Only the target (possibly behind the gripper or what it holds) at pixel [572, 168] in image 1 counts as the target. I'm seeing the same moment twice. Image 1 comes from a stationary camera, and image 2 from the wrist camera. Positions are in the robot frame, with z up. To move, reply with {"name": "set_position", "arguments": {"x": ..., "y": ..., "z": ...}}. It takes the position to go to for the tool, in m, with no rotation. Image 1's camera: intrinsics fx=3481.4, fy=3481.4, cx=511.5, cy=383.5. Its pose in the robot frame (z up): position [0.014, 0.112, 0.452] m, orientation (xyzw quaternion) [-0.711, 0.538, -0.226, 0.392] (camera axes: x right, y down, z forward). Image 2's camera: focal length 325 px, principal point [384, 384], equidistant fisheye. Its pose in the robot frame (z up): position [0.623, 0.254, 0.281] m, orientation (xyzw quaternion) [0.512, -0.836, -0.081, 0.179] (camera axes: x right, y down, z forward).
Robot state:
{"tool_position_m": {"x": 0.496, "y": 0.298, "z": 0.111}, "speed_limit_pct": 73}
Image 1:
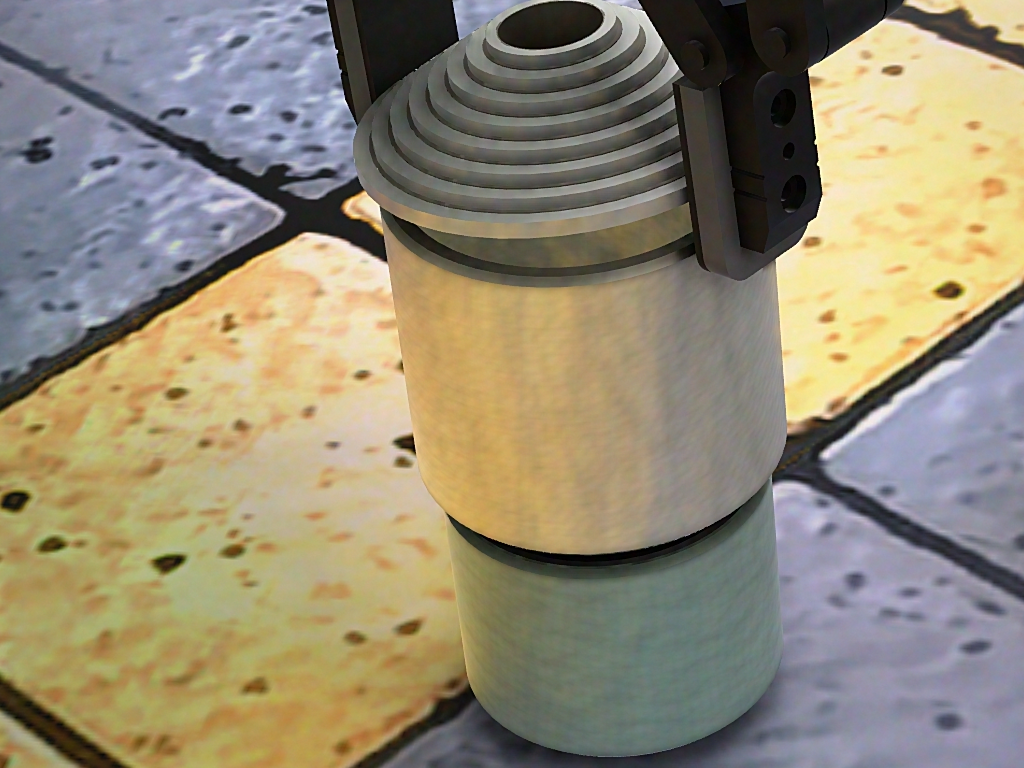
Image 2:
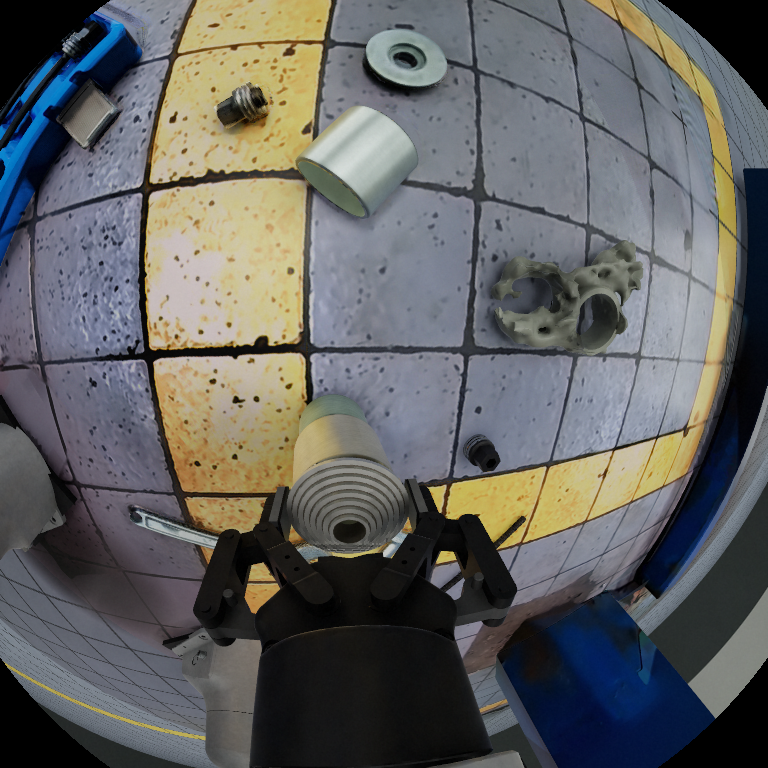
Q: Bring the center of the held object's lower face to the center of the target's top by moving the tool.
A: {"name": "set_position", "arguments": {"x": 0.496, "y": 0.298, "z": 0.104}}
